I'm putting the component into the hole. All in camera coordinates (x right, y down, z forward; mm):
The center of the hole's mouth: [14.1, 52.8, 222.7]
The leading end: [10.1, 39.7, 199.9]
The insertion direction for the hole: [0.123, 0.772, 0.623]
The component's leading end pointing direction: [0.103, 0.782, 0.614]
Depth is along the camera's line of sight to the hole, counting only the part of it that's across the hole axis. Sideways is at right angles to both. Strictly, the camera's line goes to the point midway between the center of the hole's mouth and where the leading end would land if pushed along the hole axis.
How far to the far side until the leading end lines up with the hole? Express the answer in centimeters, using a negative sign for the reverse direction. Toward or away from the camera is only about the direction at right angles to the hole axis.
0.94
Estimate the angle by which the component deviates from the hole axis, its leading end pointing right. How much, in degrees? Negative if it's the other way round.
-1.2
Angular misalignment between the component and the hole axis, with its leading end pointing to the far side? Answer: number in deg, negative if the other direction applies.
-0.7
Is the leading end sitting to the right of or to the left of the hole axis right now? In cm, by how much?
left, 0.15 cm
